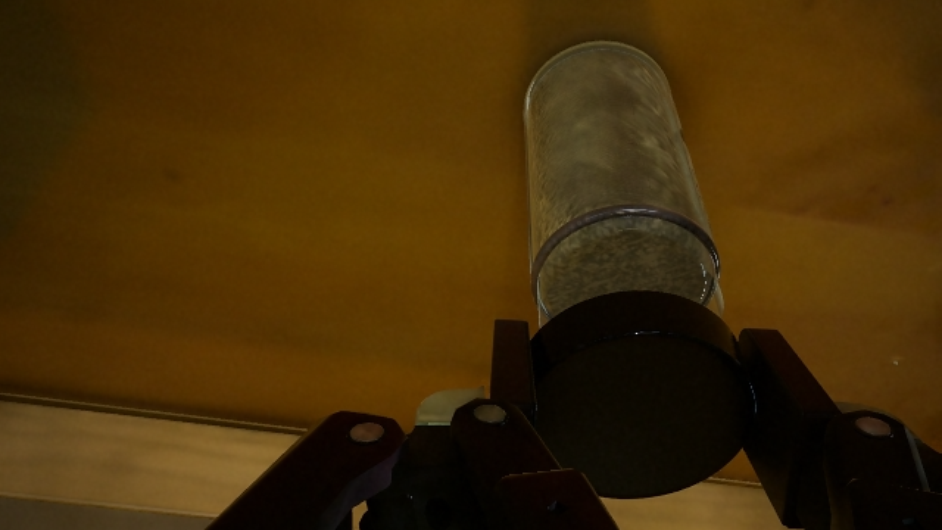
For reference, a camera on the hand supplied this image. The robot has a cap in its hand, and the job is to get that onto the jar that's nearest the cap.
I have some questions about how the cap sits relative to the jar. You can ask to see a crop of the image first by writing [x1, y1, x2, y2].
[320, 120, 730, 530]
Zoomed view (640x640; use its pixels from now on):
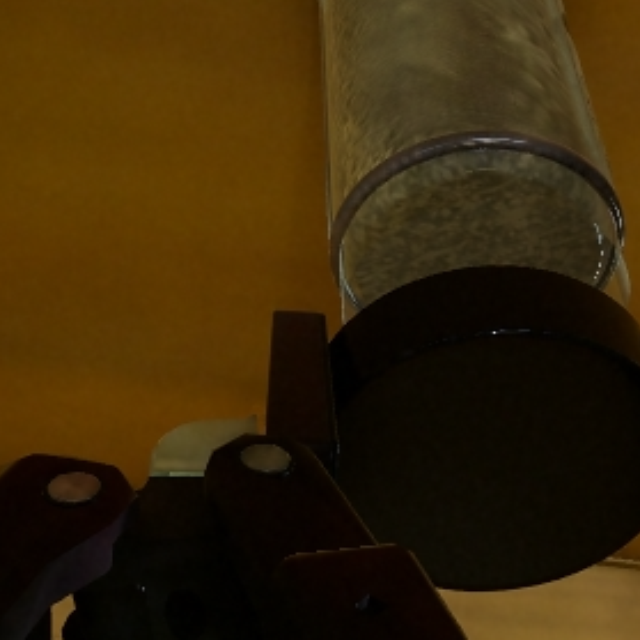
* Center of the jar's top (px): (484, 308)
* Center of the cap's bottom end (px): (481, 403)
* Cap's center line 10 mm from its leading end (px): (492, 459)
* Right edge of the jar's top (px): (631, 288)
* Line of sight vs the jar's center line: 47.0°
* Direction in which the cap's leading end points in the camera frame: [0.02, -0.58, 0.82]
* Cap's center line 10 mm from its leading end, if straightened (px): (490, 466)
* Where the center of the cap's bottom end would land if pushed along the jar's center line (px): (465, 292)
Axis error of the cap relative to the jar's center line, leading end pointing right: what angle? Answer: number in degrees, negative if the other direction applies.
-2.2
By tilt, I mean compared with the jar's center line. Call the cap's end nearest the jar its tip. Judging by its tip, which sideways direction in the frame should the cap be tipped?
Right
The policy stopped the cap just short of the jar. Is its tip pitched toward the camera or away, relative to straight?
Its tip is pitched away from the camera.
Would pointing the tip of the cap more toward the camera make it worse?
No
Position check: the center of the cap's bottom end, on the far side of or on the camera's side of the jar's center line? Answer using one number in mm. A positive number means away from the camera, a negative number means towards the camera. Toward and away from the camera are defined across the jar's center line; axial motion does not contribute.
-4
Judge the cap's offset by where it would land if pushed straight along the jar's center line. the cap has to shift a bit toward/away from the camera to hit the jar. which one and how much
away, 4 mm
